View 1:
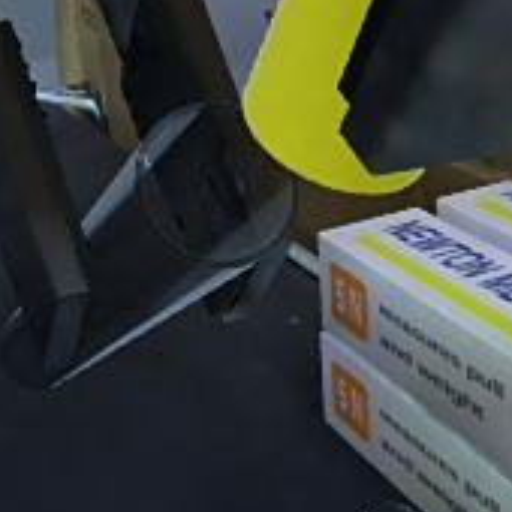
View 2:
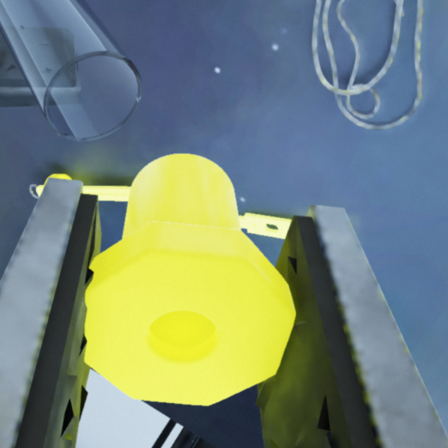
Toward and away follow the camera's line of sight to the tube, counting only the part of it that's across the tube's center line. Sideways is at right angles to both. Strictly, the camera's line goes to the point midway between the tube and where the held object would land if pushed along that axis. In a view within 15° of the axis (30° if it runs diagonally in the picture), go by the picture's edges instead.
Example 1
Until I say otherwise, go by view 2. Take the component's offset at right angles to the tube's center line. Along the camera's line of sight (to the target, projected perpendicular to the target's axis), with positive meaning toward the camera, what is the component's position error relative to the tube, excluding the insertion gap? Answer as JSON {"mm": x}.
{"mm": -2}

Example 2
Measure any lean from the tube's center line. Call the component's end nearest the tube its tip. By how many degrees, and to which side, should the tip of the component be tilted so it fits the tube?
18° to the left

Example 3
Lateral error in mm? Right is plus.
3 mm

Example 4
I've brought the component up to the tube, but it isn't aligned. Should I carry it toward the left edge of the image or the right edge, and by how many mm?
The left edge, 3 mm

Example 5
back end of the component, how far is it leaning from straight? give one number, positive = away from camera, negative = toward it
-25°

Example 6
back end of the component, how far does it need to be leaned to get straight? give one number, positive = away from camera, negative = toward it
+25°

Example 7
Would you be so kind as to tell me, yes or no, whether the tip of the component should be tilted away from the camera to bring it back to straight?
No
